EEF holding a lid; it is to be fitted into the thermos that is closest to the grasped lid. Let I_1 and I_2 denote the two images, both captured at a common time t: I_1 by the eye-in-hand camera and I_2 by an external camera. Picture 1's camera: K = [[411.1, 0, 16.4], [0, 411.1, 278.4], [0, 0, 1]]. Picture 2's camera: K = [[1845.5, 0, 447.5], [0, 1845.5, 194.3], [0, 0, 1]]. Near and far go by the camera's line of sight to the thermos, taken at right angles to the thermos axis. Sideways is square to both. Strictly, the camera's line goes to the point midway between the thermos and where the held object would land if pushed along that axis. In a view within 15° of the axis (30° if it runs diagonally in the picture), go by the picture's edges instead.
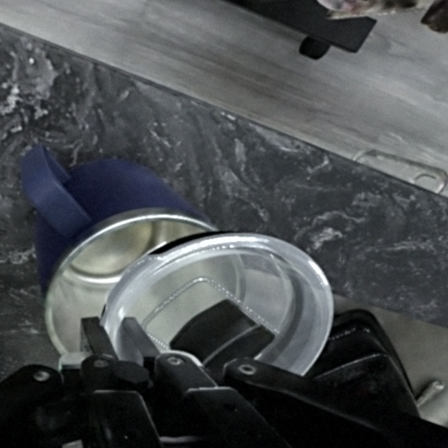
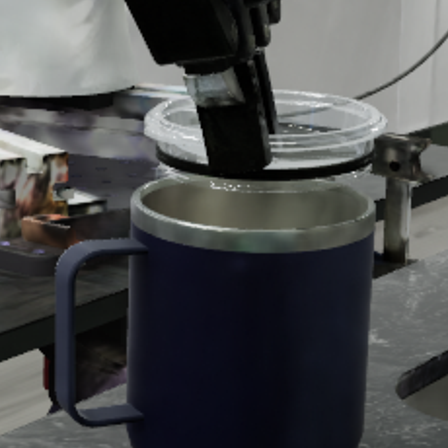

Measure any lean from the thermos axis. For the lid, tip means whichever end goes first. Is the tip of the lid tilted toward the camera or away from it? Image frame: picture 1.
away
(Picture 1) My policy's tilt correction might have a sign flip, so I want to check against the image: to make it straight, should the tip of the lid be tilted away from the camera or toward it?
The tip should be tilted toward the camera.
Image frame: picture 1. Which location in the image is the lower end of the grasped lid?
(192, 314)
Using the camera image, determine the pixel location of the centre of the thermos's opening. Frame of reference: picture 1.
(144, 308)
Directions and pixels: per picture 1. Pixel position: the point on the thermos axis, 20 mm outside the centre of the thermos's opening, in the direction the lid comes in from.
(159, 336)
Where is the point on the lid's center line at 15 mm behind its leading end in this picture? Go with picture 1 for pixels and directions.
(206, 334)
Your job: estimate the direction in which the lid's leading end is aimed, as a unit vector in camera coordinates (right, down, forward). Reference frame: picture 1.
[-0.01, -0.47, 0.88]
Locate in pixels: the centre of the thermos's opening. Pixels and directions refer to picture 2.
(254, 198)
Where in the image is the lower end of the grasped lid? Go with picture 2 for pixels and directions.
(266, 170)
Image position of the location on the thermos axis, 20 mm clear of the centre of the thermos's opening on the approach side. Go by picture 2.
(256, 145)
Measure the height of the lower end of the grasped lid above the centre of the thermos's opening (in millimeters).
6.7 mm
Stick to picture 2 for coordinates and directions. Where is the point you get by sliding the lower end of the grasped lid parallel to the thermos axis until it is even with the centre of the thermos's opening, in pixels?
(265, 187)
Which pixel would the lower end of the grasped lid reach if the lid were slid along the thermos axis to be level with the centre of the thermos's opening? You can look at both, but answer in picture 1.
(186, 305)
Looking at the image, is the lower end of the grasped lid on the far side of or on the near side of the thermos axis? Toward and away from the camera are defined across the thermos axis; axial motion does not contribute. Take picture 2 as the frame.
far side
